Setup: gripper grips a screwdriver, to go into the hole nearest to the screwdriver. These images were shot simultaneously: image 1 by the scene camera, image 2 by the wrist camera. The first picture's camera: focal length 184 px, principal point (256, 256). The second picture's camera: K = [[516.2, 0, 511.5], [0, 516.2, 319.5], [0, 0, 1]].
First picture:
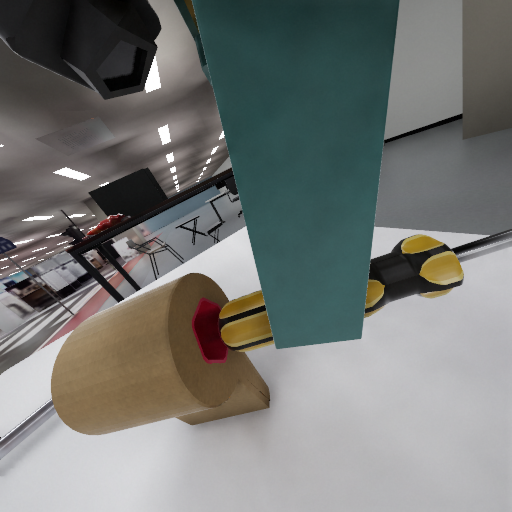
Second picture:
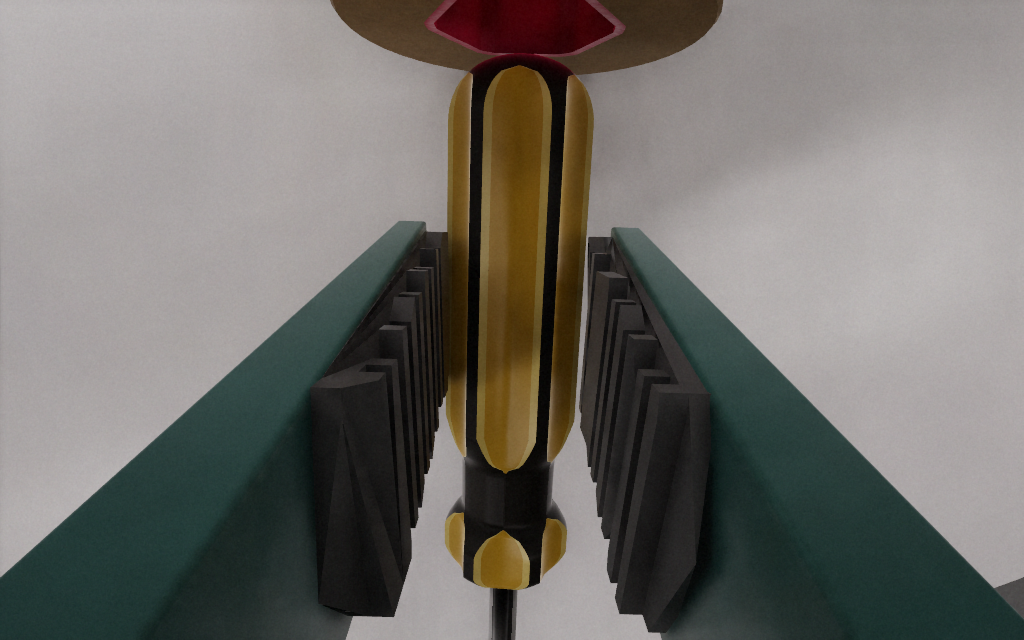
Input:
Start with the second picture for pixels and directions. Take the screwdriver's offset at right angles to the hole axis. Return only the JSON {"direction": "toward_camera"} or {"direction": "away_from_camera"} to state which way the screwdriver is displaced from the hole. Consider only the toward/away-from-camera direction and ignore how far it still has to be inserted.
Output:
{"direction": "away_from_camera"}

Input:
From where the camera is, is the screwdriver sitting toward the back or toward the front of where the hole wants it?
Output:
back
